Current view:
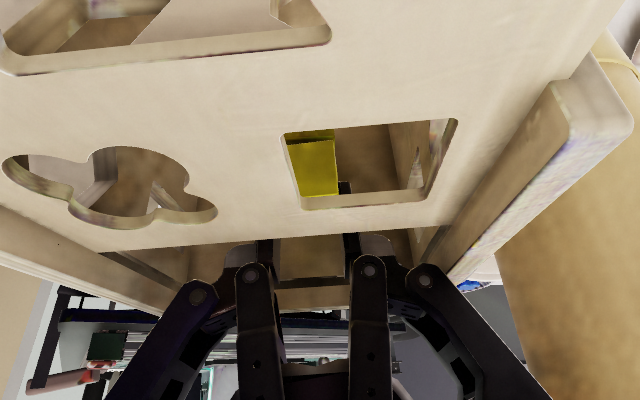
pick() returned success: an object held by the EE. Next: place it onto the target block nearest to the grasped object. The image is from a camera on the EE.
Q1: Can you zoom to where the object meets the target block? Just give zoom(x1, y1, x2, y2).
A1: zoom(240, 100, 380, 240)
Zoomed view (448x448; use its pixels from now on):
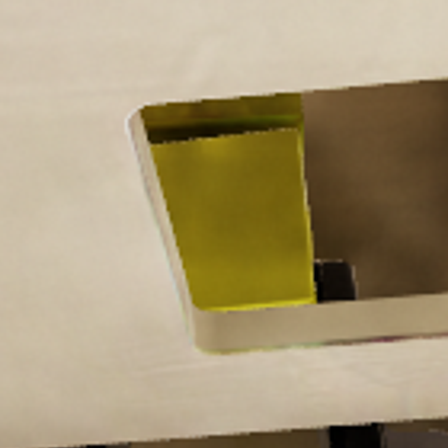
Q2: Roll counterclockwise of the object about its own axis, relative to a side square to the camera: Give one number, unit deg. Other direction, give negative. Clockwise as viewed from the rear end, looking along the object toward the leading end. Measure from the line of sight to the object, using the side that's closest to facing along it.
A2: 7
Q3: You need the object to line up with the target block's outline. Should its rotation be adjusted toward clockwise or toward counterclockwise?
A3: It should be adjusted toward clockwise.
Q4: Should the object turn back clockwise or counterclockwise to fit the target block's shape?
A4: clockwise
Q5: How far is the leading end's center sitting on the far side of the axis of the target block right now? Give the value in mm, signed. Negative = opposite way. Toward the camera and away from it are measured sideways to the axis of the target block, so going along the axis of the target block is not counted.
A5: -4.0
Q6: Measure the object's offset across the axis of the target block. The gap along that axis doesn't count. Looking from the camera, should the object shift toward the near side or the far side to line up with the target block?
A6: Far side
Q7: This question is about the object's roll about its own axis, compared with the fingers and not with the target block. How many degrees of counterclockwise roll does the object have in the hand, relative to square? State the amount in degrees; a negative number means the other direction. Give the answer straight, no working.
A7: 6
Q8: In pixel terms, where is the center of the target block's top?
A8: [209, 182]
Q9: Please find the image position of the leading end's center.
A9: [208, 197]
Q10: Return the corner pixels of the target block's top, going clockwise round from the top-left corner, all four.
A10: [102, 128], [305, 118], [300, 228], [126, 236]
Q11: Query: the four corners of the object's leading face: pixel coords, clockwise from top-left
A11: [88, 150], [297, 125], [312, 237], [132, 258]
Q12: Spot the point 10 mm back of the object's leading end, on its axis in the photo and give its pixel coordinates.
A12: [210, 253]
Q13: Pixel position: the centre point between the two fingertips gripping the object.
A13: [215, 310]
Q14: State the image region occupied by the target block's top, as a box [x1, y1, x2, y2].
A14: [102, 118, 305, 236]
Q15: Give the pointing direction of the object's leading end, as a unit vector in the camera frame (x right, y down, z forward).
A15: [-0.06, -0.88, 0.48]
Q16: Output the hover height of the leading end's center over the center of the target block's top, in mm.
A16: 5.6
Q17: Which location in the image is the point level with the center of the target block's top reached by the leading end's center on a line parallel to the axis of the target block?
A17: [207, 166]
